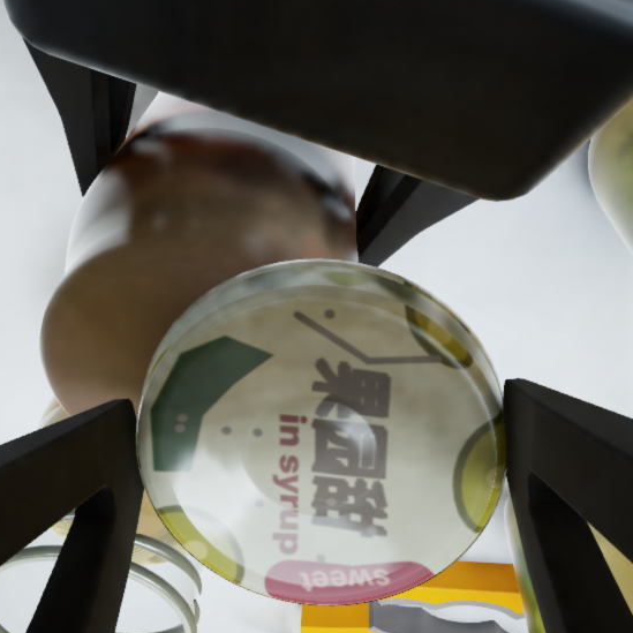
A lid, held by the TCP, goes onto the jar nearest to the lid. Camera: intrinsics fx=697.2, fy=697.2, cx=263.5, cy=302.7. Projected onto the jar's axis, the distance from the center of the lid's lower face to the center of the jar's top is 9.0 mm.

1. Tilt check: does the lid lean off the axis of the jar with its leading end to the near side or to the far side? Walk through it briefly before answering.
Leading end at (318, 429)
10 mm back along its center line: (316, 463)
If it were straight, that would be at (316, 476)
The difference has a component of 11.1 px to the near side
At about 4.6 px/mm, that's 11.1 / 4.6 = 2.4 mm
Its rear end leans asin(2.4 / 10) = 14° that way, so its leading end points to the far side
So: Far side
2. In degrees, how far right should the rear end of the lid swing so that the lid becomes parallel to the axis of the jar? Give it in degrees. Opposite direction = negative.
2
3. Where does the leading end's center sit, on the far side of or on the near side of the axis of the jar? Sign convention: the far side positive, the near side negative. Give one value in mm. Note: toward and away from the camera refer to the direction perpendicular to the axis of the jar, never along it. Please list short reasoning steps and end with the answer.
Leading end at (318, 429), jar at (179, 384)
Gap along the axis ≈ 9.0 mm
Pushed straight on, it lands at (320, 392)
Its miss has a component of 15.9 px to the near side
Scale that way ≈ 4.26 px/mm
Offset = 15.9 / 4.26 = 3.7 mm
So: -3.7
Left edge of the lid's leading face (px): (143, 394)
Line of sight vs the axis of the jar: 43°
